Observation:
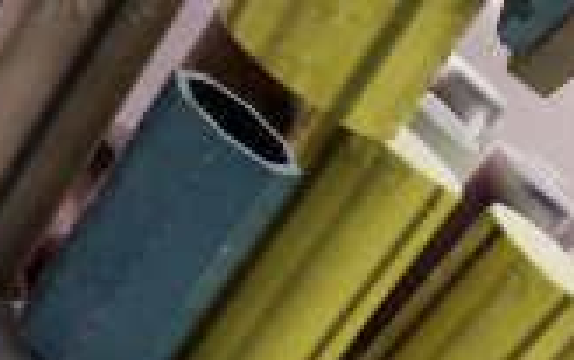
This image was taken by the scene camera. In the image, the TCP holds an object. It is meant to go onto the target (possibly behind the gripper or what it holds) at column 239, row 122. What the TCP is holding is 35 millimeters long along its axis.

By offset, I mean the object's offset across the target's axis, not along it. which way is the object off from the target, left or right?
right

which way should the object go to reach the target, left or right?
left

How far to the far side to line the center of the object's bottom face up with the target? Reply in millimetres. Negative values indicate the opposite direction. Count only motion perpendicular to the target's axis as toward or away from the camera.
1.6

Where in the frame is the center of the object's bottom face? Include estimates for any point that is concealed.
(308, 75)

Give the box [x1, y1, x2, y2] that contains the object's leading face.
[218, 5, 394, 144]

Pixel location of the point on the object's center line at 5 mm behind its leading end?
(337, 29)

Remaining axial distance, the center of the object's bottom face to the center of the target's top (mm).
8.2 mm

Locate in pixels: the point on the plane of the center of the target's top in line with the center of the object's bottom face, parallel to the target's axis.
(259, 144)

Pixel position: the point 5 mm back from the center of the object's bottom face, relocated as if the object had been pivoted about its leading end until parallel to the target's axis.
(340, 31)
